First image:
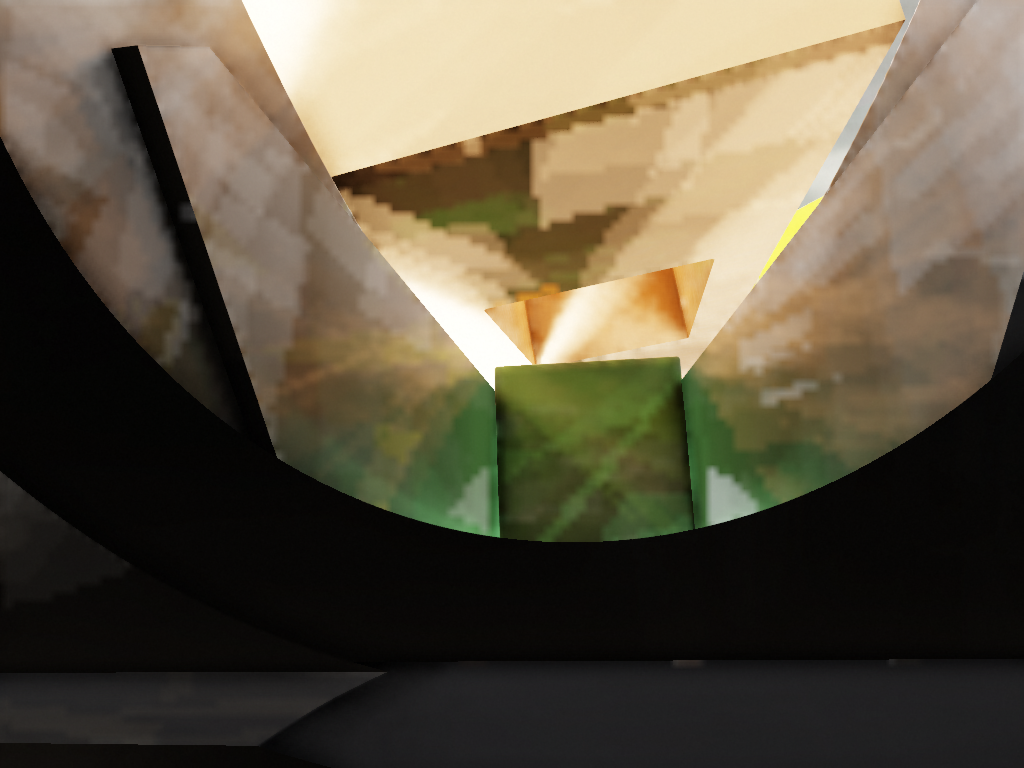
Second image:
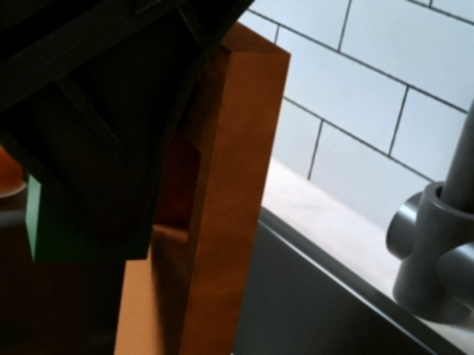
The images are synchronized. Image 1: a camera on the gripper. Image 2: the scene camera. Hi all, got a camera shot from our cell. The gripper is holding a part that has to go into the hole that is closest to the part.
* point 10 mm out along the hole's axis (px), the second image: (147, 193)
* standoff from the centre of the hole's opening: 8.1 mm

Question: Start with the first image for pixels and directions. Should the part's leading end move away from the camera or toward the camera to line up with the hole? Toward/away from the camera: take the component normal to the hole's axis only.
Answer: toward
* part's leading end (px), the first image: (584, 383)

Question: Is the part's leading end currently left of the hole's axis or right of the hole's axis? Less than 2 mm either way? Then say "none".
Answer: left
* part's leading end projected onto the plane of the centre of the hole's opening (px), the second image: (167, 193)
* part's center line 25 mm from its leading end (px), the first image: (593, 536)
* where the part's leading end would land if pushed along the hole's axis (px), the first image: (575, 337)

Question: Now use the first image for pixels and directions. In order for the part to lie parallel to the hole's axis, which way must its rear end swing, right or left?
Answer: right
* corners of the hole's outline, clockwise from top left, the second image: (166, 118), (201, 153), (183, 266), (151, 224)
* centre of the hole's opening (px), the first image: (604, 326)
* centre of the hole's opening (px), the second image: (174, 191)
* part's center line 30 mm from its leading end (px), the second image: (59, 195)
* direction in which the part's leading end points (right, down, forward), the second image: [0.93, 0.01, 0.37]
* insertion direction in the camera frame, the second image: [0.88, -0.04, 0.47]

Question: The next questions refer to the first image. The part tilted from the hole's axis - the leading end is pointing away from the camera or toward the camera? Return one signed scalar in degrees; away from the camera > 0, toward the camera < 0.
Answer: 0

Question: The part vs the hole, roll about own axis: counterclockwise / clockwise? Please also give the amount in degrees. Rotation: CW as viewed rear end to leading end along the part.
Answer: clockwise, 6°
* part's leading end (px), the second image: (146, 195)
